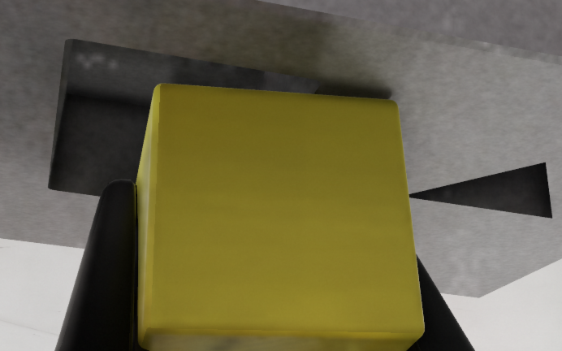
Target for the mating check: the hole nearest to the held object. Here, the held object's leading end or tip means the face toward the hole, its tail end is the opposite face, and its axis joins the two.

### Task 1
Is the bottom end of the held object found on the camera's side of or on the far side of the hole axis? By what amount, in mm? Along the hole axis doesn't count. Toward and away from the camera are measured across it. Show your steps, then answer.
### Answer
Leading end at (239, 190), hole at (163, 143)
Gap along the axis ≈ 5.4 mm
Pushed straight in, it lands at (243, 154)
Its miss has a component of 3.1 px away from the camera
Scale that way ≈ 2.43 px/mm
Offset = 3.1 / 2.43 = 1.3 mm
Answer: Far side, 1.3 mm
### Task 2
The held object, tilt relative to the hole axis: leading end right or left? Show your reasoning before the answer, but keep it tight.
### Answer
Leading end at (239, 190)
20 mm back along its center line: (241, 331)
If it were straight, that would be at (226, 335)
The difference has a component of 14.0 px right
At about 7.58 px/mm, that's 14.0 / 7.58 = 1.8 mm
Its tail end leans asin(1.8 / 20) = 5° that way, so its leading end points left
Answer: Left
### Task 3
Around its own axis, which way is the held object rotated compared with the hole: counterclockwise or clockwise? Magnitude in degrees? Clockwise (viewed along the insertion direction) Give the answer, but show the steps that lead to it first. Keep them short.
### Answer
Across its leading end, its midline runs from (134, 185) to (340, 196)
Matched to the hole, that would run from (134, 183) to (339, 197)
So it's rolled about 2° counterclockwise
Answer: Counterclockwise, 2°
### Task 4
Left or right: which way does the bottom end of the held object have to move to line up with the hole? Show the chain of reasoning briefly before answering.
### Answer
Leading end at (239, 190), hole at (163, 143)
Gap along the axis ≈ 5.4 mm
Pushed straight in, it lands at (243, 154)
Its miss has a component of 80.4 px right
Scale that way ≈ 6.97 px/mm
Offset = 80.4 / 6.97 = 11.5 mm
Answer: Left
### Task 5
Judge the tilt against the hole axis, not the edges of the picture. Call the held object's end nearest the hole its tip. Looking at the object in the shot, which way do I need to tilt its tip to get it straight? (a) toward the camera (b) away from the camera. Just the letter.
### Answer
a
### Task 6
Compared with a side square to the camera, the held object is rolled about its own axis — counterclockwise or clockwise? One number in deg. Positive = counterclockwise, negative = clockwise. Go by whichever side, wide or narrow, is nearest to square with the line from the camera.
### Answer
-10
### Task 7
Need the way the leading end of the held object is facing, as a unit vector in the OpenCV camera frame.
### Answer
[-0.05, -0.82, 0.56]
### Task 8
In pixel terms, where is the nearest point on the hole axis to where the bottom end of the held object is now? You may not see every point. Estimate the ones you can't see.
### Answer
(158, 180)
